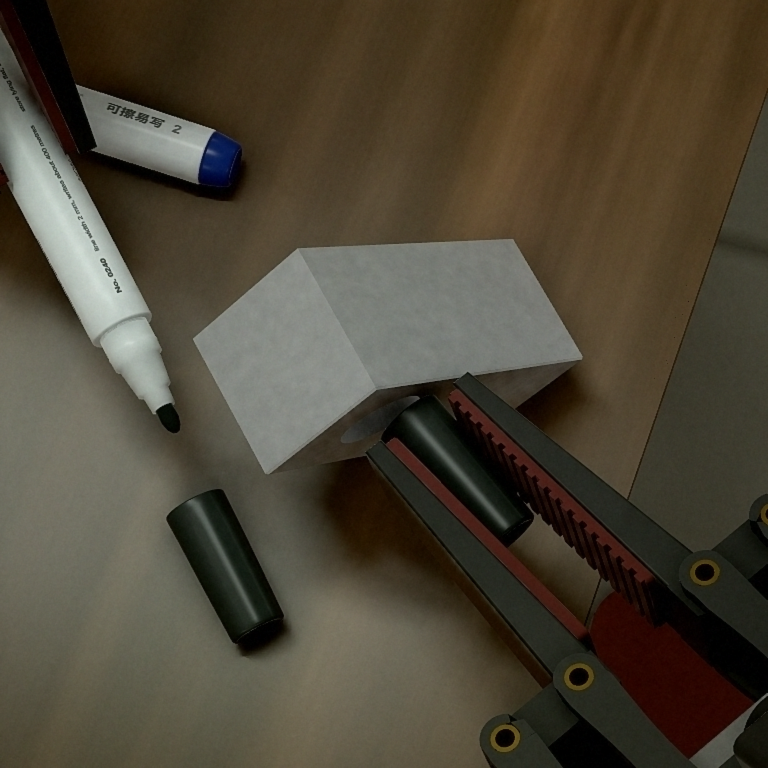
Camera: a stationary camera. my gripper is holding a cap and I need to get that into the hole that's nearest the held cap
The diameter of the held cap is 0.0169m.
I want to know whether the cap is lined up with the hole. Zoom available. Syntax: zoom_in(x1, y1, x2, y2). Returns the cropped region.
zoom_in(310, 310, 600, 600)
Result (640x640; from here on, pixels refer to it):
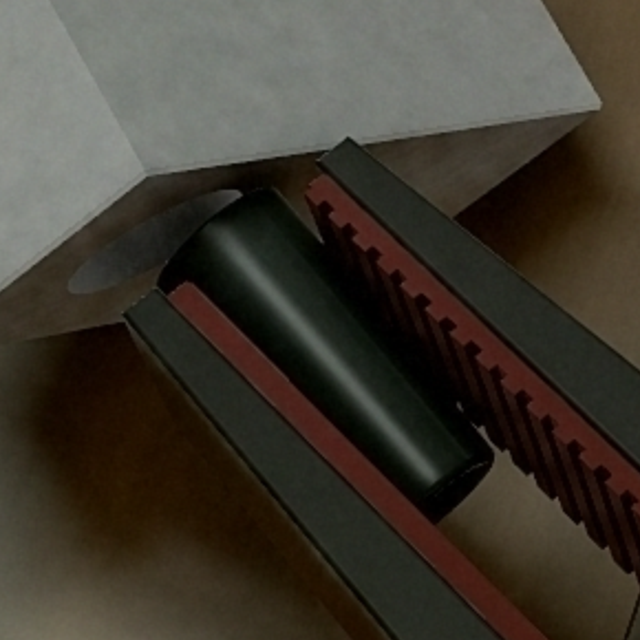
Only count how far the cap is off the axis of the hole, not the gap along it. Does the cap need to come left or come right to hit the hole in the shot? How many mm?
Left, 5.8 mm
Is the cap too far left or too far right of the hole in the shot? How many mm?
Right, 5.8 mm
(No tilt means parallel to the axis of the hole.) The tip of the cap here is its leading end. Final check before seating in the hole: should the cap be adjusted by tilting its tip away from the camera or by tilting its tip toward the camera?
It should be adjusted by tilting its tip 2° toward the camera.
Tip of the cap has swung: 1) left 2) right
1
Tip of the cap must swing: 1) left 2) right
2
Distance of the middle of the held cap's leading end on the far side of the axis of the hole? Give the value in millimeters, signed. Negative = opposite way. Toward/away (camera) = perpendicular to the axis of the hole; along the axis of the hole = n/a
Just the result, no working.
2.3
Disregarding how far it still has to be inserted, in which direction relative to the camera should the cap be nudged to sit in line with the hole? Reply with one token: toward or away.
toward
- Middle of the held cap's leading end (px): [215, 238]
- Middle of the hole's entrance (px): [154, 242]
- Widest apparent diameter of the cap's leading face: 158 px
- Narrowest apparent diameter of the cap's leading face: 40 px
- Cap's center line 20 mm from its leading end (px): [335, 377]
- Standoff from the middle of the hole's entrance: 2.4 mm
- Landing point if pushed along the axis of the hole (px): [204, 220]
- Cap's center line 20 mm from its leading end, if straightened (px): [305, 399]
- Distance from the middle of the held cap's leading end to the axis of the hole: 6.2 mm
